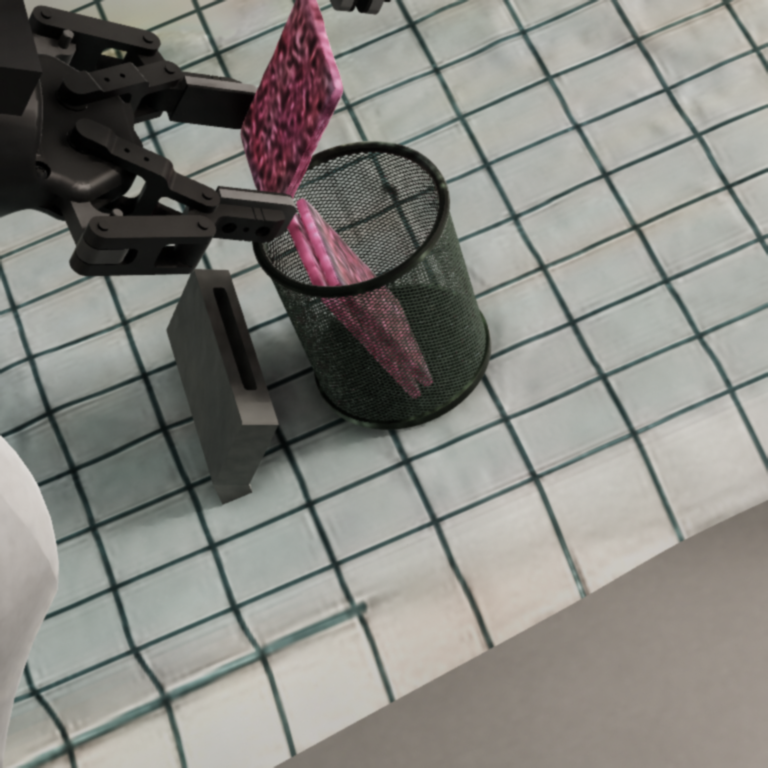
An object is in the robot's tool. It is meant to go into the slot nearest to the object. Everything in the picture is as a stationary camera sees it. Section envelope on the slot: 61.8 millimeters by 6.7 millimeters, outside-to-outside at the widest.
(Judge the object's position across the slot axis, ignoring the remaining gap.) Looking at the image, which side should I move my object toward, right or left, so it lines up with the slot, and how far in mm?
Right, 19.3 mm

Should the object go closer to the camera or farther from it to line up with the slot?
Closer
